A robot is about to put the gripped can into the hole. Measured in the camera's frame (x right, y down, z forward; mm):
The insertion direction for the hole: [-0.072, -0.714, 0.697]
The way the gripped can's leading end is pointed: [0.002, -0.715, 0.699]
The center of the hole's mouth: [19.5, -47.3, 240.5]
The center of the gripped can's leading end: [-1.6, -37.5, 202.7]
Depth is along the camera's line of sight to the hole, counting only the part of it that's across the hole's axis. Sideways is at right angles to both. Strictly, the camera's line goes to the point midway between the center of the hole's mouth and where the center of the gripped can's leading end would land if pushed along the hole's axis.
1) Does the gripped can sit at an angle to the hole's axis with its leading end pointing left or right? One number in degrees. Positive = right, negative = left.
4
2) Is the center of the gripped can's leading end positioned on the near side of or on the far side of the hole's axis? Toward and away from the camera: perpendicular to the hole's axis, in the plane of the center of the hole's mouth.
near side
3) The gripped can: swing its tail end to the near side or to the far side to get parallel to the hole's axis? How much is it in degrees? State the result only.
far side, 1°
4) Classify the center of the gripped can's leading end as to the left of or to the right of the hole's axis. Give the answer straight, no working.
left
